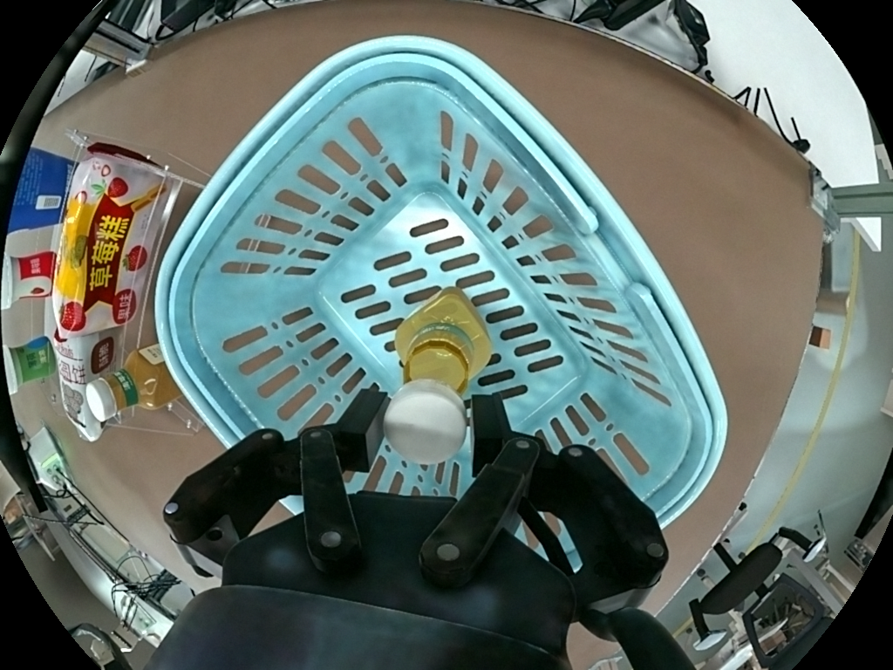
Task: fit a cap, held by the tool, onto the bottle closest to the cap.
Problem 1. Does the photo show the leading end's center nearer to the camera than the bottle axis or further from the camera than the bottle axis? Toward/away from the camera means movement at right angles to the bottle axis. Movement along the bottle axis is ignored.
Further

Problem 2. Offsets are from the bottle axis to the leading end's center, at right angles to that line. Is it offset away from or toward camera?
Away

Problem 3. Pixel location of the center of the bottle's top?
(435, 377)

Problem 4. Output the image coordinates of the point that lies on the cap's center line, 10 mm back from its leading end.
(425, 424)

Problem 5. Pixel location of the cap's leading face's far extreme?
(420, 447)

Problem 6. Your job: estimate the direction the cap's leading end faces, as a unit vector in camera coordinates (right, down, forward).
[0.04, -0.21, 0.98]

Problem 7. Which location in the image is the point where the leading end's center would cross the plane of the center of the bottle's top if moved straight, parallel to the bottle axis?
(428, 410)

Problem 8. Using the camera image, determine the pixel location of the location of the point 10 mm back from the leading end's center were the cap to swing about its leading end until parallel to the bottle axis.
(425, 424)
